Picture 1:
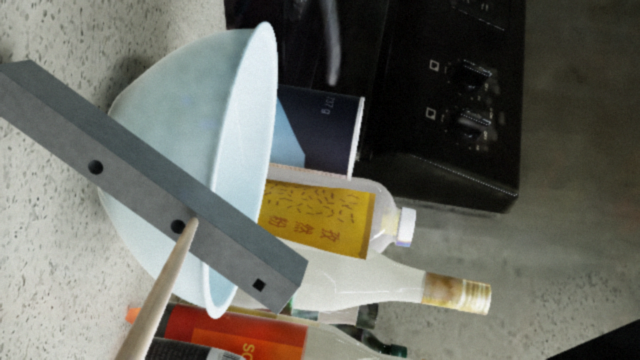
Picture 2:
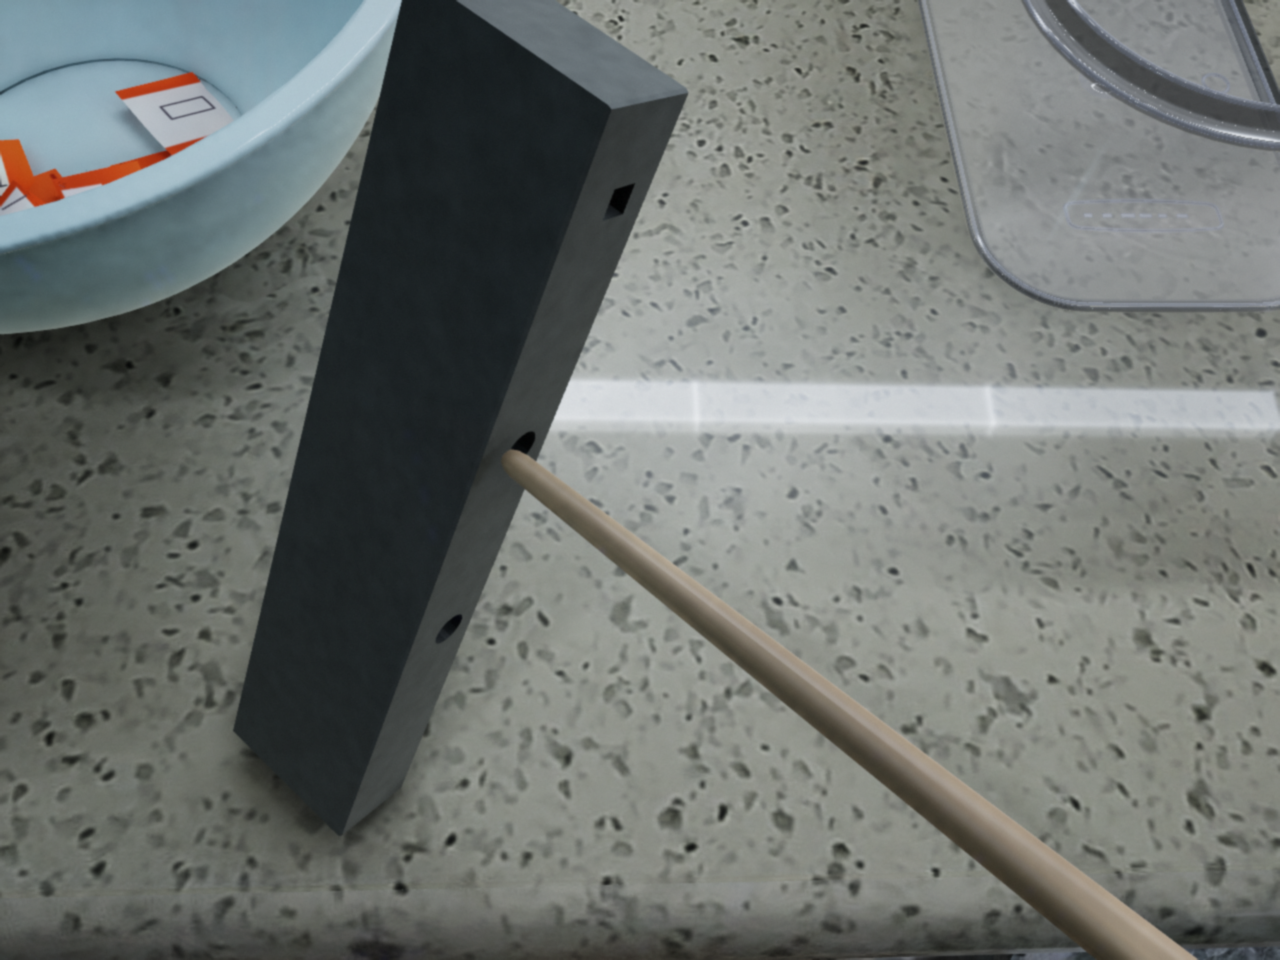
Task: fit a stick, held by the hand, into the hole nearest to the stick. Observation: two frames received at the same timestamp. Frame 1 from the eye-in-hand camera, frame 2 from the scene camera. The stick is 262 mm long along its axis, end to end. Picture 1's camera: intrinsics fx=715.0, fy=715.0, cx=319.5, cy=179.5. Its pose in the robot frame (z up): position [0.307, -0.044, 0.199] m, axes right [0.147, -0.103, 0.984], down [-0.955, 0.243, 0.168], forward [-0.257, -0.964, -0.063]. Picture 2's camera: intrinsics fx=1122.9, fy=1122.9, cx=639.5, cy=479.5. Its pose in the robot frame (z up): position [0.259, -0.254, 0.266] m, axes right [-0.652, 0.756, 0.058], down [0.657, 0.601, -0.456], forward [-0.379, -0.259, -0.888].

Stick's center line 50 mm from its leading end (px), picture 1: [173, 265]
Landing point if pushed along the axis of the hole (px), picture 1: [195, 218]
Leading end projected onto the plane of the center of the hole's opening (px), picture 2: [494, 446]
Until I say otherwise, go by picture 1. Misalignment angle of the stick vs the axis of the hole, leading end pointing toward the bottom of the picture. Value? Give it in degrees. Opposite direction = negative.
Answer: 0
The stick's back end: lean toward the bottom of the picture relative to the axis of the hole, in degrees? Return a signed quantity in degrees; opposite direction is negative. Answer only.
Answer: 0
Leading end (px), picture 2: [505, 455]
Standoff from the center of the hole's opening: 0.2 cm
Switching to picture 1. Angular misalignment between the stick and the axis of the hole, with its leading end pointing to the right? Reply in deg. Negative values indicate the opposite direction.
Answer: -8
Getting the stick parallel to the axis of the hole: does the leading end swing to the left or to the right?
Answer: Right
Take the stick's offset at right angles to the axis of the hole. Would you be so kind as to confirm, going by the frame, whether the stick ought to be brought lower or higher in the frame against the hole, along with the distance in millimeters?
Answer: Lower, 4 mm
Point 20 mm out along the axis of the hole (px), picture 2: [628, 537]
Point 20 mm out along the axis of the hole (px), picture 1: [162, 243]
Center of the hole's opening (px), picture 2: [520, 448]
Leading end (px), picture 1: [194, 220]
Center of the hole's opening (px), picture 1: [178, 226]
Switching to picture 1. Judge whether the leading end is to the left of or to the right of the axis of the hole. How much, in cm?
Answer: Right, 0.7 cm
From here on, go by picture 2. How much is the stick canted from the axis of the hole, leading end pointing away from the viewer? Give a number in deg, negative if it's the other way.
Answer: 8
